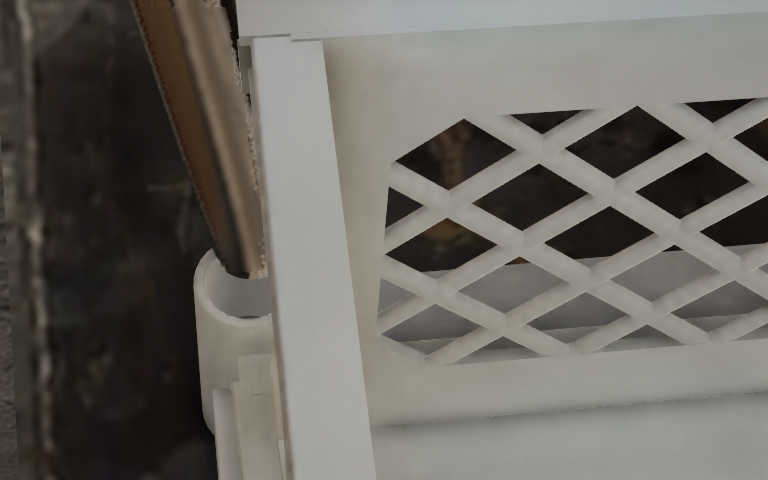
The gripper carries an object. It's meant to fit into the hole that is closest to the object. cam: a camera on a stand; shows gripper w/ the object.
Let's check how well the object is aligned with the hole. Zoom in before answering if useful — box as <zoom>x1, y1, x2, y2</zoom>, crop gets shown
<zoom>140, 60, 480, 400</zoom>
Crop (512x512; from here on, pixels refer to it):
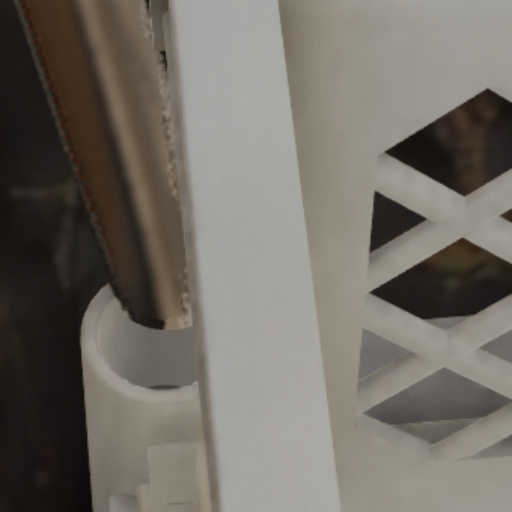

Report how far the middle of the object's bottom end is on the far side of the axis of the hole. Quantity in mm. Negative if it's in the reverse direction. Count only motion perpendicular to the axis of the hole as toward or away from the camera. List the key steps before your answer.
Bottom at [175, 277], hole at [163, 331]
Gap along the axis ≈ 9.3 mm
Pushed straight in, it lands at [175, 317]
Its miss has a component of 13.7 px further from the camera
Scale that way ≈ 6.96 px/mm
Offset = 13.7 / 6.96 = 2.0 mm
Answer: 2.0

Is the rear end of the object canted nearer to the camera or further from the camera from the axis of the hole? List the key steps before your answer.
If it were straight, the object would be seen about 32° from end-on
It's seen about 39° from end-on
Its rear end leans 39 - 32 = 7° further from the camera, so its bottom points nearer to the camera
Answer: Further

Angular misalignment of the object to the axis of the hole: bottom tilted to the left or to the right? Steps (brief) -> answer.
Bottom at [175, 277]
30 mm back along its center line: [126, 116]
If it were straight, that would be at [173, 135]
The difference has a component of 46.9 px to the left
At about 9.0 px/mm, that's 46.9 / 9.0 = 5.2 mm
Its rear end leans asin(5.2 / 30) = 10° that way, so its bottom points to the right
Answer: Right
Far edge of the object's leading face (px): [175, 227]
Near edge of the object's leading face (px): [175, 329]
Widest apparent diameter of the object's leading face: 129 px
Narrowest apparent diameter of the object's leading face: 100 px
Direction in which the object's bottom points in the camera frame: [0.12, 0.60, 0.79]
